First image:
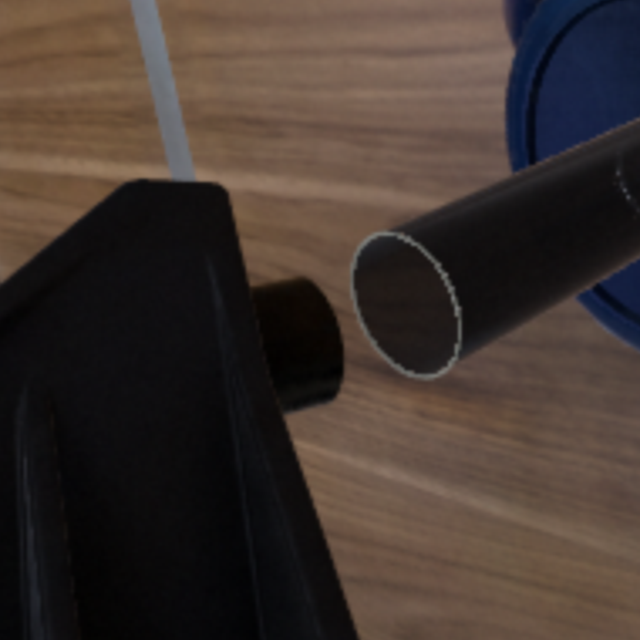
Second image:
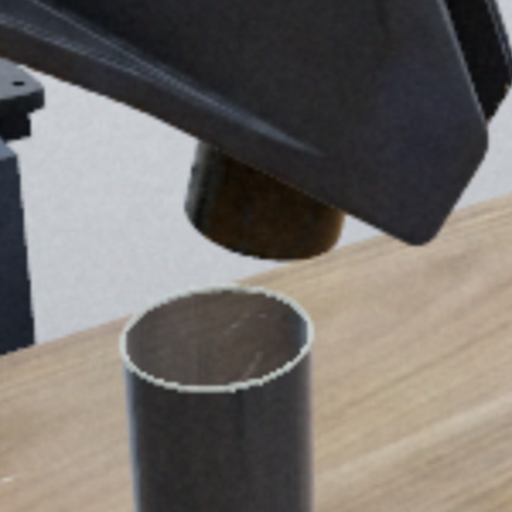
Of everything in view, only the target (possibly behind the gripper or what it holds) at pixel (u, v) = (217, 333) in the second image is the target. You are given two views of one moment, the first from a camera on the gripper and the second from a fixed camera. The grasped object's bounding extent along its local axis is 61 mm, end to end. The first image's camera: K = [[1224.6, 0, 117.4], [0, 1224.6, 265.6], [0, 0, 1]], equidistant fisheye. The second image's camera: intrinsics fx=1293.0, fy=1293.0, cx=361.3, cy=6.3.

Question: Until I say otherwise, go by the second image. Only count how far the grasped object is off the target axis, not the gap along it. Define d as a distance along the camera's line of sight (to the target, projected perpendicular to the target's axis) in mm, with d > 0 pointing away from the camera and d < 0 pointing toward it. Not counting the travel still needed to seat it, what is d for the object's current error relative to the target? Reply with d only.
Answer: 4

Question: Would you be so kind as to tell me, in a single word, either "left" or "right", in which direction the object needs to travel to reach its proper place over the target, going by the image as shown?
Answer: left

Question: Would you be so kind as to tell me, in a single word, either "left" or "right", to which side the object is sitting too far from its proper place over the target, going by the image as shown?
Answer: right

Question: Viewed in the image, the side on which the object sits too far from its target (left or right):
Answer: Right

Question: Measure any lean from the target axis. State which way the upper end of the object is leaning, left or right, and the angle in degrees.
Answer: Right, 13 degrees

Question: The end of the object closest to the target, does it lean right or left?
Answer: It leans left.

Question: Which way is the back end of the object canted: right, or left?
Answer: It's canted right.
